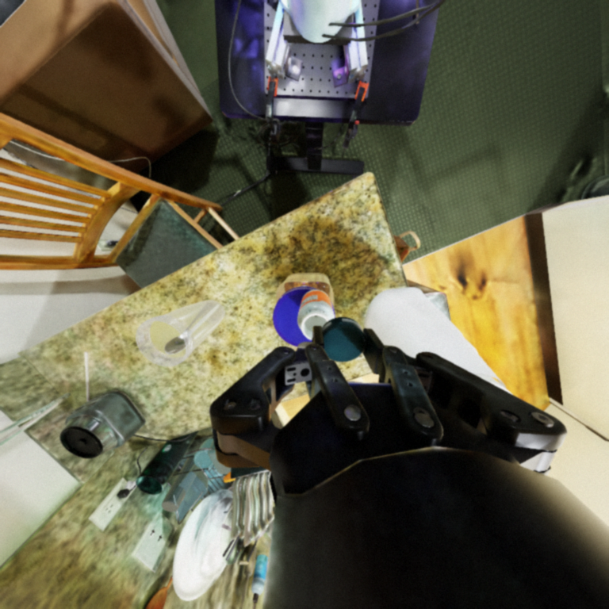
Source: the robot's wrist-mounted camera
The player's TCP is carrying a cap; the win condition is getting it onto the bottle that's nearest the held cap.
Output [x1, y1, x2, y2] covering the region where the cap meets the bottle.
[290, 250, 410, 370]
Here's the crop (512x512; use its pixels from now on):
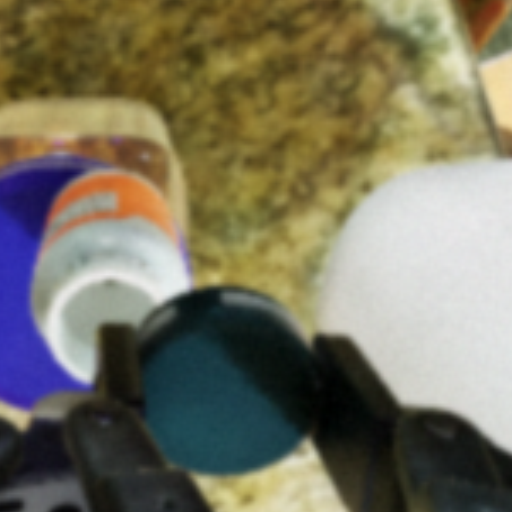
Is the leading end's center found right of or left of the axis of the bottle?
right
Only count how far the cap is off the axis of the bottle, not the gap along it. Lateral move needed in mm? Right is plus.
-24.5 mm
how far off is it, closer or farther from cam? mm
closer, 14.2 mm
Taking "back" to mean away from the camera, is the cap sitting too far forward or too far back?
too far forward
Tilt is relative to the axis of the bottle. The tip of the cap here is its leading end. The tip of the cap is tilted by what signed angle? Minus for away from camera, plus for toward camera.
+8°
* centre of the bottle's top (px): (110, 330)
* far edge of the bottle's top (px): (118, 387)
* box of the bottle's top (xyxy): [46, 270, 174, 387]
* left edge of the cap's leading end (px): (125, 374)
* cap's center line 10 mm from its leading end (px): (223, 392)
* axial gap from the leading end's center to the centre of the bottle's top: 0.0560 m
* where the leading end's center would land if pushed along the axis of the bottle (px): (191, 274)
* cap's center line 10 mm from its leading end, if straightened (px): (223, 387)
